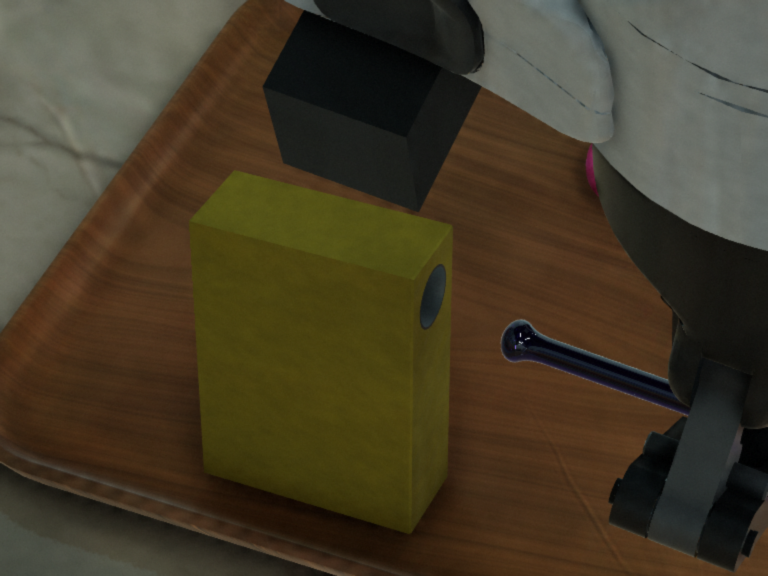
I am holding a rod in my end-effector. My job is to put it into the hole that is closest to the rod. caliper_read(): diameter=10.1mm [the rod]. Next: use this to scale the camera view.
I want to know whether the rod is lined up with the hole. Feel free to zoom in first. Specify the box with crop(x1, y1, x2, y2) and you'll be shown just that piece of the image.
crop(390, 120, 740, 470)
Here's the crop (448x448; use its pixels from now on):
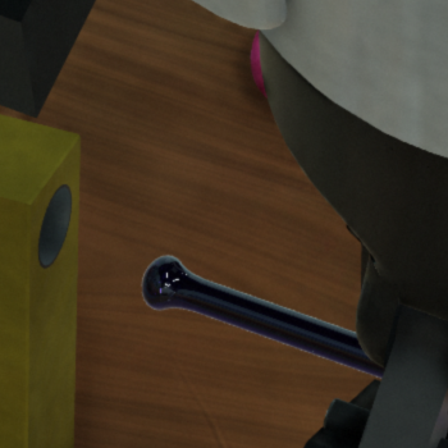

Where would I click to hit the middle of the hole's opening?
(55, 226)

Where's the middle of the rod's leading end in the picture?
(144, 276)

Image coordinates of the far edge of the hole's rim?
(66, 229)

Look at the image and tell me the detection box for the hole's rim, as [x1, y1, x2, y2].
[39, 187, 70, 265]

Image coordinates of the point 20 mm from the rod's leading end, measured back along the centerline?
(246, 312)

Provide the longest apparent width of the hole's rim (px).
80

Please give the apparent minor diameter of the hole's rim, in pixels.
25

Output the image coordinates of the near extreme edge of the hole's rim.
(43, 223)

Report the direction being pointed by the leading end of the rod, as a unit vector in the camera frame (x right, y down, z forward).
[-0.90, -0.32, 0.30]

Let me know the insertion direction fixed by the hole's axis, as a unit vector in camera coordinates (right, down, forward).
[-0.91, -0.24, 0.33]

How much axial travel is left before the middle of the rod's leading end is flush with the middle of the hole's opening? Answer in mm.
19.5 mm

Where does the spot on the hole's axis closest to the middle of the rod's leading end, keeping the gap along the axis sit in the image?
(154, 252)

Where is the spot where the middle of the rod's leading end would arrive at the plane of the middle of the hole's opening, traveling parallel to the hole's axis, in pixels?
(45, 249)

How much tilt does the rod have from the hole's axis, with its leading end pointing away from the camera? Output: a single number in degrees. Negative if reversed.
-1

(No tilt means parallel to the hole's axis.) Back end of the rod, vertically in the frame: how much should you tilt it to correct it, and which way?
4°, up

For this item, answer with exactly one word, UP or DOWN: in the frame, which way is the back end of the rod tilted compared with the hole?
DOWN

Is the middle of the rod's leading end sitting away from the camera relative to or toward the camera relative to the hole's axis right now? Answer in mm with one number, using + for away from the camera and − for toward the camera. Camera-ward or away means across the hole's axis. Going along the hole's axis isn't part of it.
-2.3

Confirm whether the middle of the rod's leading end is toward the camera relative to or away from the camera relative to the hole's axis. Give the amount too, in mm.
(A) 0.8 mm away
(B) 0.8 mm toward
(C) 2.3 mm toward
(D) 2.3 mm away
C
